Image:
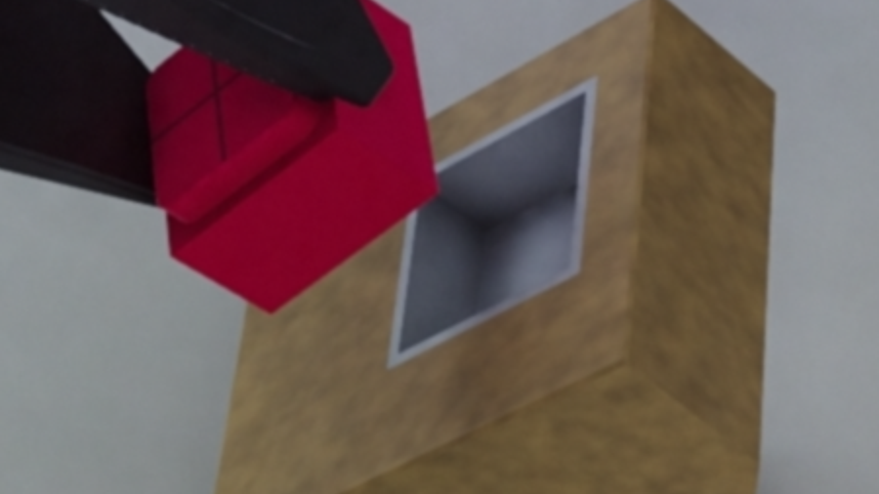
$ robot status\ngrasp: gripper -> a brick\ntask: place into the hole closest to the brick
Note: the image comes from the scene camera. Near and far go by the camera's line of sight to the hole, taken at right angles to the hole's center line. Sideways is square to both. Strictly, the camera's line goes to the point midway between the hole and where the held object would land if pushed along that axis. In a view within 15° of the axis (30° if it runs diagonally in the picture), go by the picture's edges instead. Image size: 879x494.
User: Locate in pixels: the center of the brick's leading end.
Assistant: (341, 169)
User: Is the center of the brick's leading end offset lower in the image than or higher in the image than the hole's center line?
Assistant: lower
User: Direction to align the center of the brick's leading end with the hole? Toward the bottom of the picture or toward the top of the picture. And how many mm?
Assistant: up, 6.9 mm
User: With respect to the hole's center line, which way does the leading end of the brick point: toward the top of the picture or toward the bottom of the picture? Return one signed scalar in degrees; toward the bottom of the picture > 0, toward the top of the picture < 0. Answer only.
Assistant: -4
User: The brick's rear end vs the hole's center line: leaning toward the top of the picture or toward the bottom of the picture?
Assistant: down
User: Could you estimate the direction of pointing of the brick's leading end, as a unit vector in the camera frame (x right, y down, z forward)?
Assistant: [0.69, 0.40, 0.60]
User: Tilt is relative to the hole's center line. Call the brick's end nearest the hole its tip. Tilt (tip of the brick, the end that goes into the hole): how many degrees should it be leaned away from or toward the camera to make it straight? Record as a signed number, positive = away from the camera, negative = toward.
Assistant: -6°
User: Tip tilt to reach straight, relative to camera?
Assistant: 6° toward the camera.
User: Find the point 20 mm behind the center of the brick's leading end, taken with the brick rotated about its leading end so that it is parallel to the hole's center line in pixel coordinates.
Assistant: (237, 90)
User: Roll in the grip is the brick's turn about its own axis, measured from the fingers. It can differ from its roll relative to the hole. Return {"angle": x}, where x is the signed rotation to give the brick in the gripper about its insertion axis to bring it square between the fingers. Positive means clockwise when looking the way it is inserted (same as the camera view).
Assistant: {"angle": 10}
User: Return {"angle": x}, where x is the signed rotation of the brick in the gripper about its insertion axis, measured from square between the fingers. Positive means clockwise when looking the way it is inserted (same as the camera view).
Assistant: {"angle": -10}
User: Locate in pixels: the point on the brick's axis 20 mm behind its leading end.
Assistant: (237, 104)
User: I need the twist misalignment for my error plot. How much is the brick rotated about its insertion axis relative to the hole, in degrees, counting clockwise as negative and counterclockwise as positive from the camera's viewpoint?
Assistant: 10°
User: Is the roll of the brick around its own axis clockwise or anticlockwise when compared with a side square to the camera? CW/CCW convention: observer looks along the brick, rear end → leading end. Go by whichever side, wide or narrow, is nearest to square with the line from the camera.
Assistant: clockwise
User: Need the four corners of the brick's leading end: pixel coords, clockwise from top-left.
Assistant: (250, 147), (411, 24), (440, 193), (270, 315)
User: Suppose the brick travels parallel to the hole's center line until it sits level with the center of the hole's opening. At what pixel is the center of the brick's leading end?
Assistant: (470, 266)
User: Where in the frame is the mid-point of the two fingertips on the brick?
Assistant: (290, 139)
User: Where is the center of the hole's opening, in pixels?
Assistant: (492, 222)
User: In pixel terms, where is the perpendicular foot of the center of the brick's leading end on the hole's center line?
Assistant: (364, 124)
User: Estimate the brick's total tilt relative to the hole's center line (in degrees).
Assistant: 7 degrees
